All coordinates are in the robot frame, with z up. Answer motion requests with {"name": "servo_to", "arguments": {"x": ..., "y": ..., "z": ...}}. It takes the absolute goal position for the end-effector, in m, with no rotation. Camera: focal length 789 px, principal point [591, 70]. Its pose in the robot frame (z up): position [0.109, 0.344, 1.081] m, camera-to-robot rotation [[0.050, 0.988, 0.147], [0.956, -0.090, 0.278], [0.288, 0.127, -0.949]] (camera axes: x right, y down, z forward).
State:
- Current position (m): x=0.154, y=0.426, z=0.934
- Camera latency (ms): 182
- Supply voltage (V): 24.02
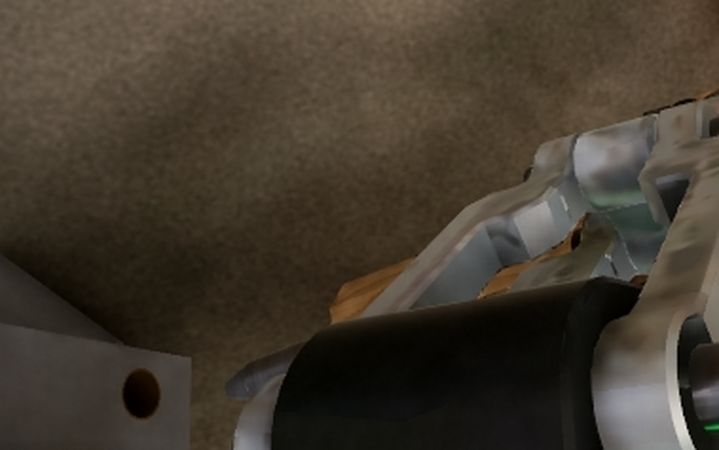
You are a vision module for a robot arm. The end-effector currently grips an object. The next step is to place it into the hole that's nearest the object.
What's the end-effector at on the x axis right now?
0.154 m

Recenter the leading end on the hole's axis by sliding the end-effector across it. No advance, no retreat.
{"name": "servo_to", "arguments": {"x": 0.150, "y": 0.427, "z": 0.929}}

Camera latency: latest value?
182 ms
